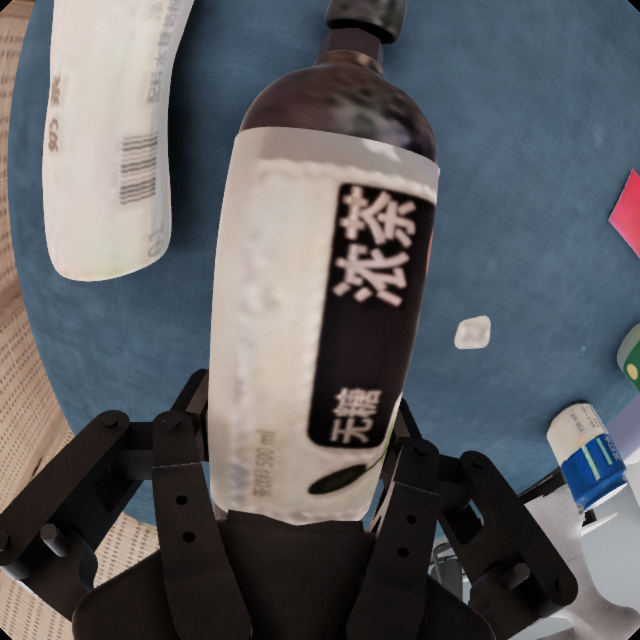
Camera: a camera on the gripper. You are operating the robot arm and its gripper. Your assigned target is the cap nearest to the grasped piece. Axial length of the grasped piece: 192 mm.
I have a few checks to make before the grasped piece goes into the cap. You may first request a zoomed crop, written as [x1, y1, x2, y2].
[210, 0, 520, 310]
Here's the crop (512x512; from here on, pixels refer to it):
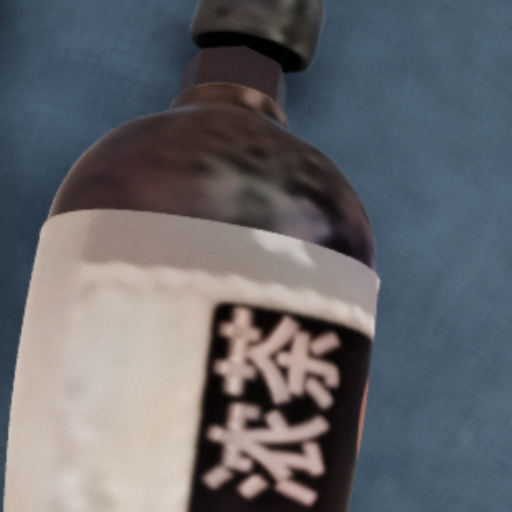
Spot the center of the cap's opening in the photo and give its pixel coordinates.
[249, 51]
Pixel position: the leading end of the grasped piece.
[235, 76]
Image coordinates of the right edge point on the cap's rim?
[303, 67]
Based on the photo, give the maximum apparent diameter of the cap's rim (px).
111
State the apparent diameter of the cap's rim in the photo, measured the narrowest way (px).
32
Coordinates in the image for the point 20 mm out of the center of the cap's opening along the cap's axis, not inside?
[228, 125]
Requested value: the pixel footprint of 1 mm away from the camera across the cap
1.3
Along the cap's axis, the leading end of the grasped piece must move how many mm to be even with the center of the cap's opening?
7.3 mm
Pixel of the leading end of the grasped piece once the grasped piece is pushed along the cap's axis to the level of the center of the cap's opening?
[243, 50]
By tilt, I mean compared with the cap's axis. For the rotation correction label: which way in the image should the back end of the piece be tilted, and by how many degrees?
Left, 5°
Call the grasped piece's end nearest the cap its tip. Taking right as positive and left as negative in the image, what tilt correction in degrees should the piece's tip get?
5°
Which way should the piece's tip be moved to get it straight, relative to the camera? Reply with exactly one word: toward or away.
toward
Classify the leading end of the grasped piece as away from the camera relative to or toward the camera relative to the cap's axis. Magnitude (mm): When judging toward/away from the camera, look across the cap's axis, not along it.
0.1 mm away
